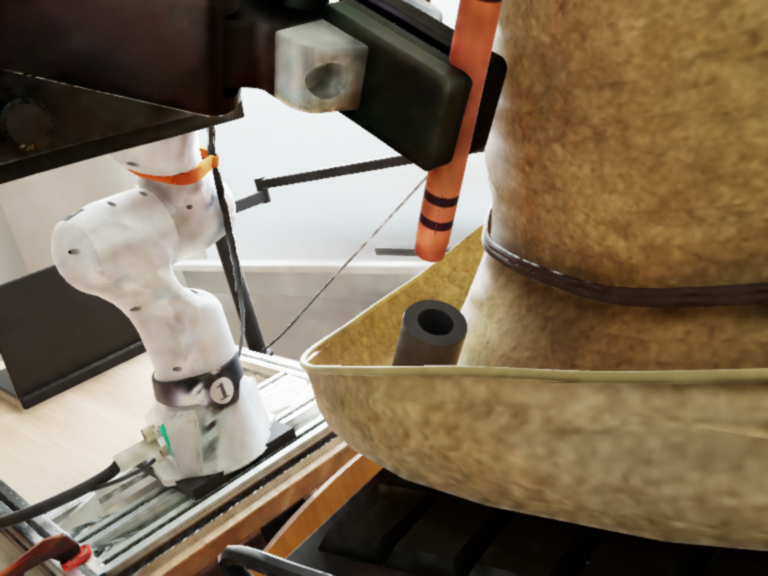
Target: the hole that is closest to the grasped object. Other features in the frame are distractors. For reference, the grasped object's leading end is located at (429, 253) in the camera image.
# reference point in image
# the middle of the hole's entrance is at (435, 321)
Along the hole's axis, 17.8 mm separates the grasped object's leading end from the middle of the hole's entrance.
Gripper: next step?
Shift the grasped object 5.6 mm right and 3.4 mm toward the camera. Then push it straight in.

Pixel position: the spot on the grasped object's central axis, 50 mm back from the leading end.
(471, 50)

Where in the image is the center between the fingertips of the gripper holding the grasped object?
(468, 118)

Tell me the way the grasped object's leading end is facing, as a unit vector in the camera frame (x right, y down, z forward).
[-0.12, 0.76, 0.64]

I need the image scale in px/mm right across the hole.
4.0

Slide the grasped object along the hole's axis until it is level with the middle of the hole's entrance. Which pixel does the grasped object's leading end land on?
(416, 307)

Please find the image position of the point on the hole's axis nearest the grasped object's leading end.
(450, 268)
